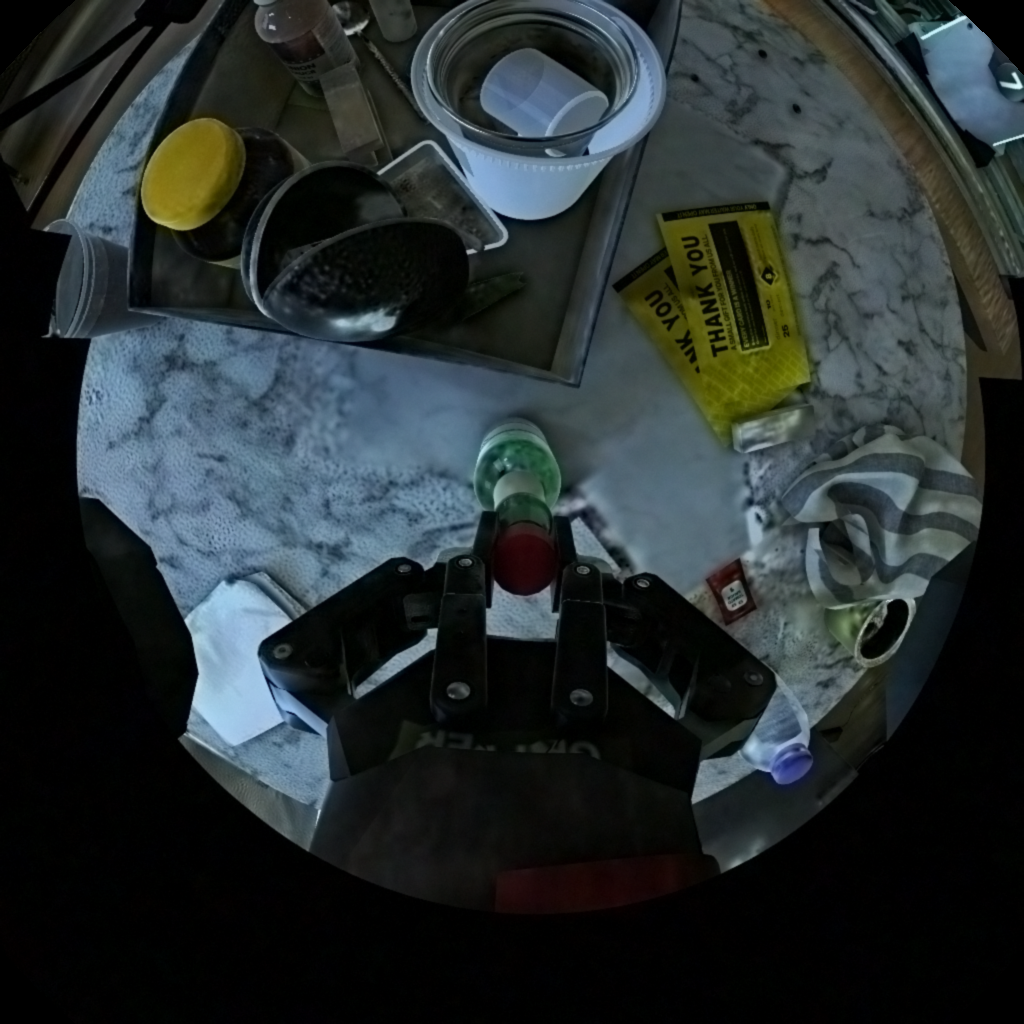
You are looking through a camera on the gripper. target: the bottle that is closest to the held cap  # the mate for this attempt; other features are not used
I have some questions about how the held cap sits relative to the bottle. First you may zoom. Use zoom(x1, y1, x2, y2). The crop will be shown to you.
zoom(460, 500, 560, 600)
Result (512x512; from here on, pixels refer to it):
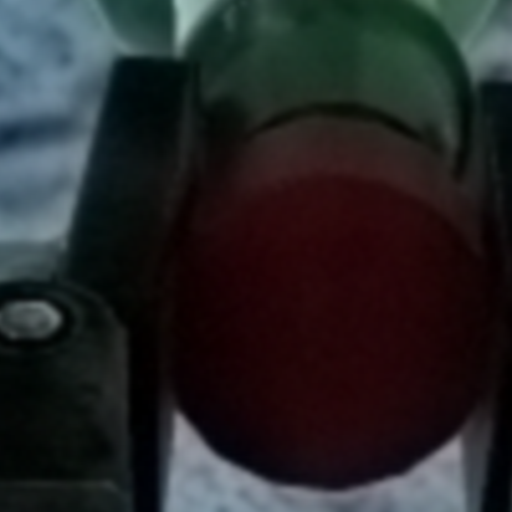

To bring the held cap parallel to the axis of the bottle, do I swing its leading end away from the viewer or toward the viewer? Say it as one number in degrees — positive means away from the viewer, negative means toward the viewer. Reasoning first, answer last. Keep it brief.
If it were straight, the held cap would be seen about 24° from end-on
It's seen about 20° from end-on
Its rear end leans 24 - 20 = 4° toward the viewer, so its leading end points away from the viewer
Answer: -4

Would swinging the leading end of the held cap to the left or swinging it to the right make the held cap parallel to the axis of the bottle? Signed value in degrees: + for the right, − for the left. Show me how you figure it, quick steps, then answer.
Leading end at (329, 264)
10 mm back along its center line: (327, 313)
If it were straight, that would be at (335, 322)
The difference has a component of 6.7 px to the left
At about 14.25 px/mm, that's 6.7 / 14.25 = 0.5 mm
Its rear end leans asin(0.5 / 10) = 3° that way, so its leading end points to the right
Answer: -3

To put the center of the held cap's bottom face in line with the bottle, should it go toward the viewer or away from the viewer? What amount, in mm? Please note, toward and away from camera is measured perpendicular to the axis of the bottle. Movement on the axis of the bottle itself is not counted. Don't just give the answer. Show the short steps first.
Leading end at (329, 264), bottle at (331, 212)
Gap along the axis ≈ 1.6 mm
Pushed straight on, it lands at (328, 255)
Its miss has a component of 42.6 px away from the viewer
Scale that way ≈ 12.3 px/mm
Offset = 42.6 / 12.3 = 3.5 mm
Answer: Toward, 3.5 mm
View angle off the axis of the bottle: 23 degrees
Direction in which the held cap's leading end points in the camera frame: [0.04, -0.26, 0.96]
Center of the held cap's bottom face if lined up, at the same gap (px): (332, 220)
